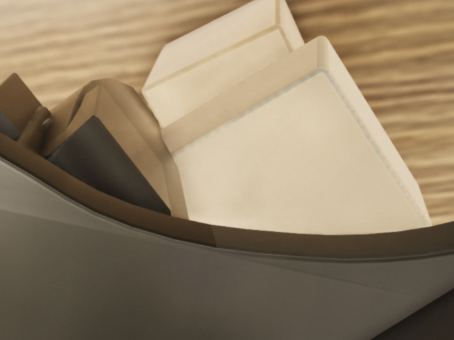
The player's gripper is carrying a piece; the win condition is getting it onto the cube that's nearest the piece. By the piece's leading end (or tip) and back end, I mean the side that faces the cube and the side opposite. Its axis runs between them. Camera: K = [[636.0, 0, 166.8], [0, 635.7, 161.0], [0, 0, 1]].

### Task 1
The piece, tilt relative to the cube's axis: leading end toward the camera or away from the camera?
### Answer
toward
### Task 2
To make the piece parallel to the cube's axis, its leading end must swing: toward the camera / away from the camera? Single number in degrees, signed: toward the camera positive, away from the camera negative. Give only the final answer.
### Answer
-2
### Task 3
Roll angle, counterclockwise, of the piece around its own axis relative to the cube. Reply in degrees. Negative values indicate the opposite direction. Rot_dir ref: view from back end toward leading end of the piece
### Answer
7
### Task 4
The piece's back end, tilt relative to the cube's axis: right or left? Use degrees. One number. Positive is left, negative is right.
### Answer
2
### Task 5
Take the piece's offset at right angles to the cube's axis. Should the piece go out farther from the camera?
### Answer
No
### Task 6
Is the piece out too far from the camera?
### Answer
Yes
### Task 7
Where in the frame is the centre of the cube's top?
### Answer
x=240, y=122
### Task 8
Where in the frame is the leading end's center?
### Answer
x=202, y=202
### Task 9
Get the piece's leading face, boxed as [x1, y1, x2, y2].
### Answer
[17, 31, 421, 326]
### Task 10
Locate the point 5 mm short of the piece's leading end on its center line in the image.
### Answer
x=198, y=218
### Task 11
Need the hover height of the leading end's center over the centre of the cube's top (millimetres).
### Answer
26.5
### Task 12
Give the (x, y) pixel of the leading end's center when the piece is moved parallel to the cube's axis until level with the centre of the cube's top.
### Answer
x=216, y=137
